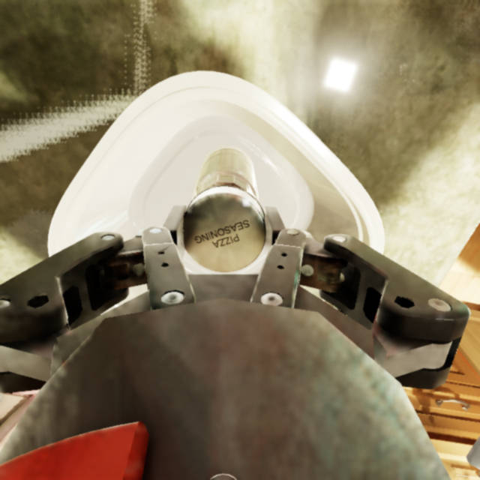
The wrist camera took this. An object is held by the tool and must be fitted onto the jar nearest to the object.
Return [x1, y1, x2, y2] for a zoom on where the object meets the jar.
[170, 130, 300, 260]
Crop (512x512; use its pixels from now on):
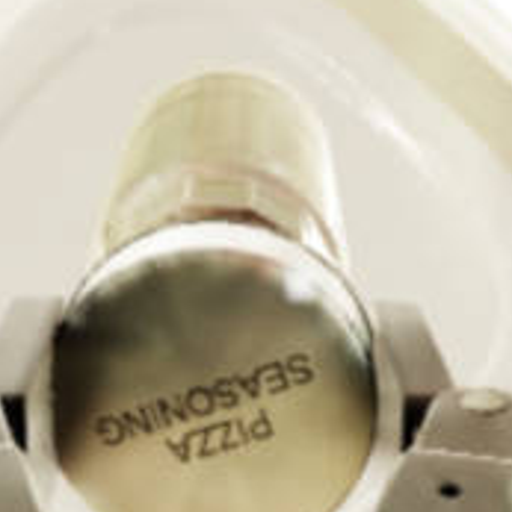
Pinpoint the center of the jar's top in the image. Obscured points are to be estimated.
(213, 317)
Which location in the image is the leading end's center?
(216, 374)
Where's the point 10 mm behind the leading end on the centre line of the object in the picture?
(212, 400)
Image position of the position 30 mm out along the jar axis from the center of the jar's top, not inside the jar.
(205, 407)
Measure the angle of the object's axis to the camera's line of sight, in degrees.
20
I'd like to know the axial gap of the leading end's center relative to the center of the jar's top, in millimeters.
15.2
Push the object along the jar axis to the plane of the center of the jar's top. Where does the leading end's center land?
(220, 331)
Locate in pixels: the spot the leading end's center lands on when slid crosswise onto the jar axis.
(209, 359)
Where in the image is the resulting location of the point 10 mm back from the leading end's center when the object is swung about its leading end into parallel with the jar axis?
(214, 406)
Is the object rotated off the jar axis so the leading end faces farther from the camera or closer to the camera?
Farther
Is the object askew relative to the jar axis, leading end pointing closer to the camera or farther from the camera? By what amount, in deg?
5° farther
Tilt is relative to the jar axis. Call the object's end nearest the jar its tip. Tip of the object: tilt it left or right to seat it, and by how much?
Left by 2°
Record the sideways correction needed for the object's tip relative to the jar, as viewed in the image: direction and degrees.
Left, 2°
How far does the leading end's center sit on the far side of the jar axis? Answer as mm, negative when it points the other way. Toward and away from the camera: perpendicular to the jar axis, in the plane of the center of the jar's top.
2.2
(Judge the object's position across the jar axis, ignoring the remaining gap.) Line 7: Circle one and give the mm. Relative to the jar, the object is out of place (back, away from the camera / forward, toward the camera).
Back, away from the camera, 2.2 mm
